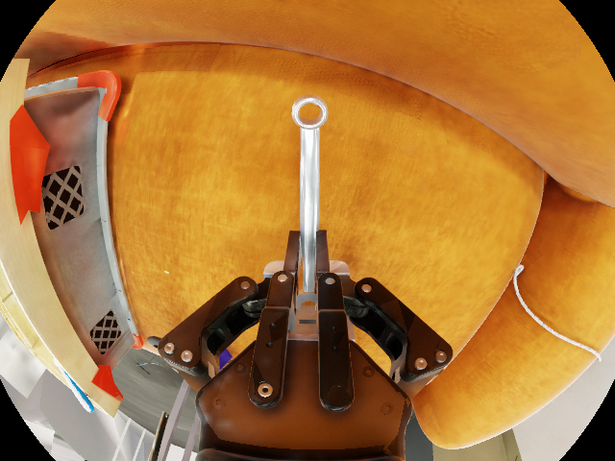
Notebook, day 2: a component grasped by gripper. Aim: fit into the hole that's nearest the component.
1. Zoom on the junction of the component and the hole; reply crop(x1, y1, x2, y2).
crop(220, 210, 400, 390)
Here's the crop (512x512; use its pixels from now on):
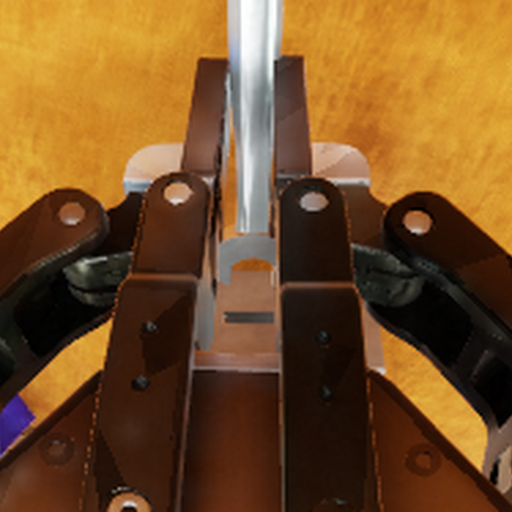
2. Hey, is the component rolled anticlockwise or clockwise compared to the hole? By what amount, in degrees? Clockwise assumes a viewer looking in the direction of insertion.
Anticlockwise, 3°
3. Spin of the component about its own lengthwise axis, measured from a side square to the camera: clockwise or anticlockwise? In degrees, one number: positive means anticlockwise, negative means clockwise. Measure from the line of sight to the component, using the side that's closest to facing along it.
+2
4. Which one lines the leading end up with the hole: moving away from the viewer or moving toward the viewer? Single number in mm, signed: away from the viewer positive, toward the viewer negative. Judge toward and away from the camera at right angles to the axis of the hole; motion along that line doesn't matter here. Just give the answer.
+9.3
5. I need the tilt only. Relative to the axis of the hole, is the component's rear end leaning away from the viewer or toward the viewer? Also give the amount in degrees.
Toward, 8°
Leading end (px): (253, 281)
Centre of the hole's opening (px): (265, 317)
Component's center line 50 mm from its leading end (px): (254, 172)
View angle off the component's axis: 34°
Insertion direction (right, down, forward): [0.02, 0.88, 0.47]
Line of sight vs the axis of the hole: 40°
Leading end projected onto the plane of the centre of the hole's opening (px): (255, 338)
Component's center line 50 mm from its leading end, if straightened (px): (250, 154)
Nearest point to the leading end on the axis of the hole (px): (264, 260)
